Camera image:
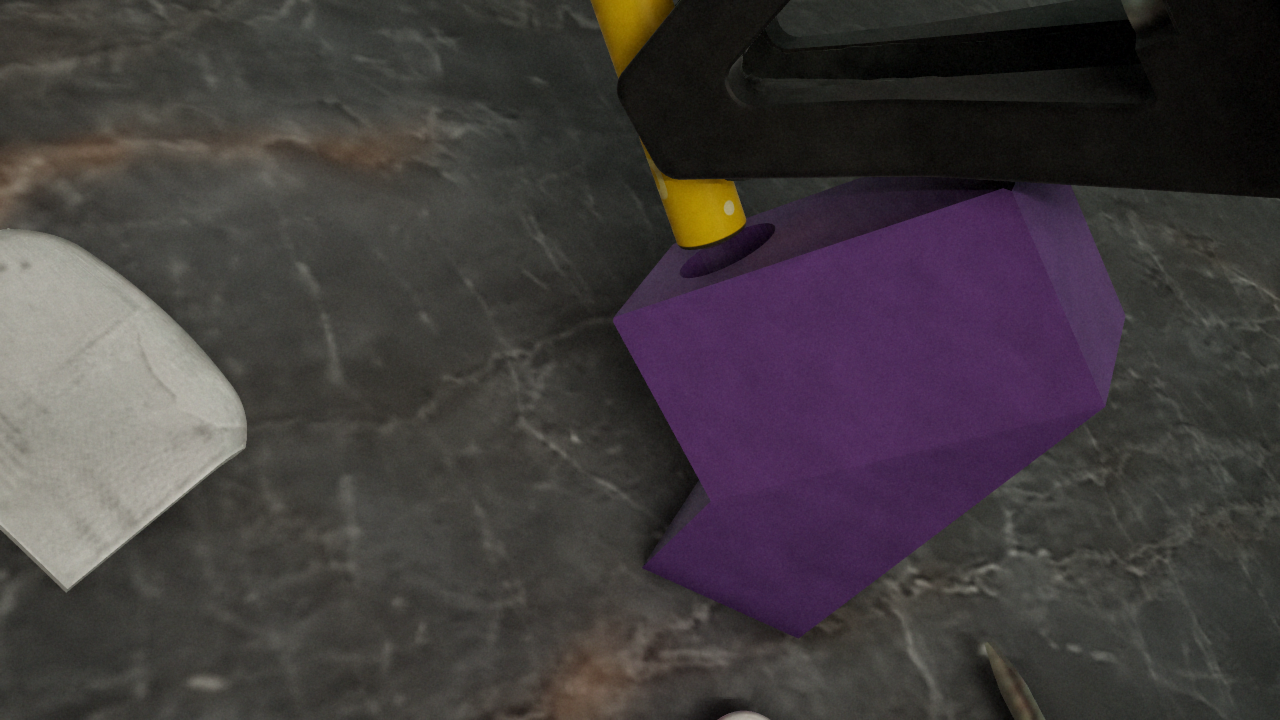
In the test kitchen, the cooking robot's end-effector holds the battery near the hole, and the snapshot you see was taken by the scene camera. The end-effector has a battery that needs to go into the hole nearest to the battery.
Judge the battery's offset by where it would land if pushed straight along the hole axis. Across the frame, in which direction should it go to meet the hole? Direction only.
right

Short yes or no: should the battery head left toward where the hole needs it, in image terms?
No

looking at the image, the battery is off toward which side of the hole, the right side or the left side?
the left side

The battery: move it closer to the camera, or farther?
Farther

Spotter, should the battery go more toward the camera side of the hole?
No

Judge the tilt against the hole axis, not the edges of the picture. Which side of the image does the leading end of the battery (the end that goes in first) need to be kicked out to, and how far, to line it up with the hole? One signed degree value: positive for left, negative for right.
-8°

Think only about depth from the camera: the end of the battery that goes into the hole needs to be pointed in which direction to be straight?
Toward the camera

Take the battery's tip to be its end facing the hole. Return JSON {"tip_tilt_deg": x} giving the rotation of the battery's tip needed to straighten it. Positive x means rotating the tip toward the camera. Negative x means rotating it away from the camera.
{"tip_tilt_deg": 3}

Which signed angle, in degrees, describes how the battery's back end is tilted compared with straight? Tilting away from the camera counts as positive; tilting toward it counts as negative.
-3°
